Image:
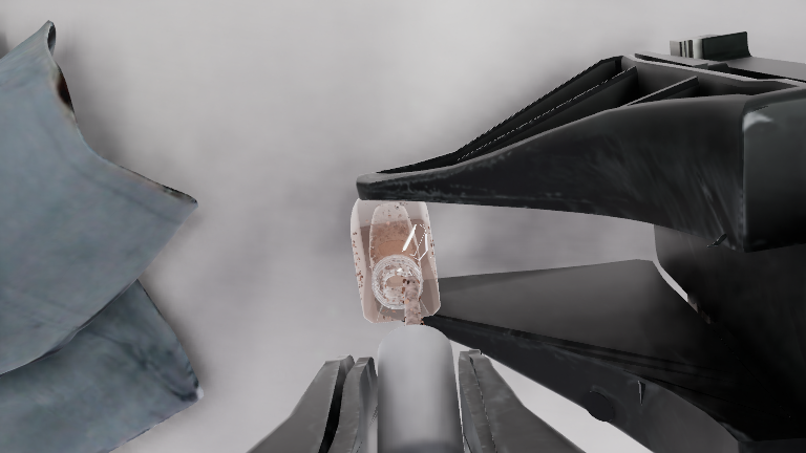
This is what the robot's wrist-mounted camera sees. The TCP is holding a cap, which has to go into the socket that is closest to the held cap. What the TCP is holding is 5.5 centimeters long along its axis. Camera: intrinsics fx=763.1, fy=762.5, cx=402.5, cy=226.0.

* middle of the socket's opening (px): (397, 288)
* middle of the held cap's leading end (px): (410, 281)
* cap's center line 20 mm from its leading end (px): (413, 338)
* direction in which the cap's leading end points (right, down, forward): [-0.03, -0.52, 0.85]
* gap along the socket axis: 3 mm
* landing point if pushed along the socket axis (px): (410, 276)
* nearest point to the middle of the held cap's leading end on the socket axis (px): (397, 292)

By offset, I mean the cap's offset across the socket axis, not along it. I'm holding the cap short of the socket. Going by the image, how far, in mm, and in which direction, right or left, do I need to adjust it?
3 mm, left

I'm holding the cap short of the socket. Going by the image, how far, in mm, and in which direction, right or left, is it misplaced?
3 mm, right

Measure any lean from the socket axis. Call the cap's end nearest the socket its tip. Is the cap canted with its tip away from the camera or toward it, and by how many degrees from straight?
Tip toward the camera, 16.7°

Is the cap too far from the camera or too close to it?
Too close to the camera, by 3 mm.

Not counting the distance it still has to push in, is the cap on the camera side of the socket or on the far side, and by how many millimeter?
On the camera side, 3 mm.
